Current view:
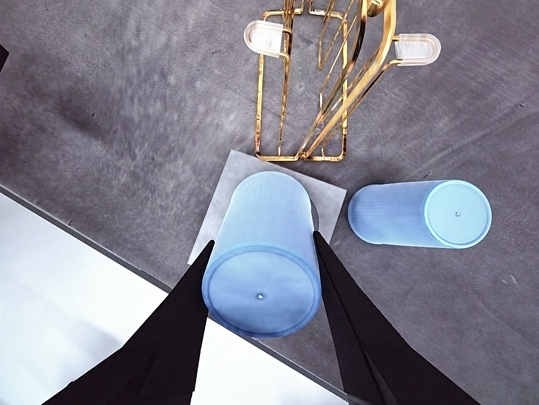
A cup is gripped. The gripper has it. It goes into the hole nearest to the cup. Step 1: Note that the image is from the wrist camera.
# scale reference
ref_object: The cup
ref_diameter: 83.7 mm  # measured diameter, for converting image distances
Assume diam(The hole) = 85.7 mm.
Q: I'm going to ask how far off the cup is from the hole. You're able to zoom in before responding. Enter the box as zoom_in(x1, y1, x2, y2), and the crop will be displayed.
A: zoom_in(160, 90, 400, 330)
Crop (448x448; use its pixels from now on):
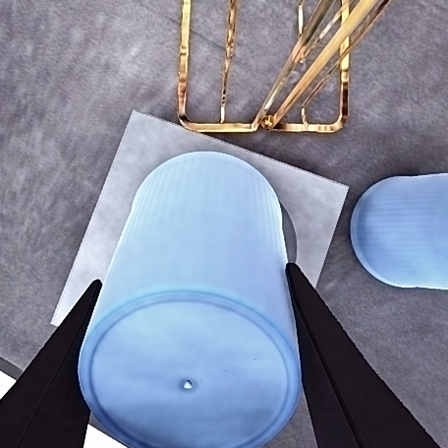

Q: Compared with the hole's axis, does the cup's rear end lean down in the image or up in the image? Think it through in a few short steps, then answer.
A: Leading end at [205, 226]
50 mm back along its center line: [200, 271]
If it were straight, that would be at [207, 224]
The difference has a component of 47.5 px down in the image
At about 2.46 px/mm, that's 47.5 / 2.46 = 19.3 mm
Its rear end leans asin(19.3 / 50) = 23° that way, so its leading end points up in the image
Answer: down

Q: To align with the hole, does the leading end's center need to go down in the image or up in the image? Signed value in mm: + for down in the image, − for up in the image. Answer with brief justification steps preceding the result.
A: Leading end at [205, 226], hole at [226, 247]
Gap along the axis ≈ 16.3 mm
Pushed straight in, it lands at [205, 227]
Its miss has a component of 20.0 px up in the image
Scale that way ≈ 1.66 px/mm
Offset = 20.0 / 1.66 = 12.0 mm
Answer: 12.0

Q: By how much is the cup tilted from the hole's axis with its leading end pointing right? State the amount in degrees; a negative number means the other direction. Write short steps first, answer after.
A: Leading end at [205, 226]
50 mm back along its center line: [200, 271]
If it were straight, that would be at [207, 224]
The difference has a component of 6.8 px left
At about 2.45 px/mm, that's 6.8 / 2.45 = 2.8 mm
Its rear end leans asin(2.8 / 50) = 3° that way, so its leading end points right
Answer: 3
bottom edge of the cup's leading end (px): [206, 291]
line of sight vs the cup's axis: 22°
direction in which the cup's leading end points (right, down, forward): [0.04, -0.32, 0.95]
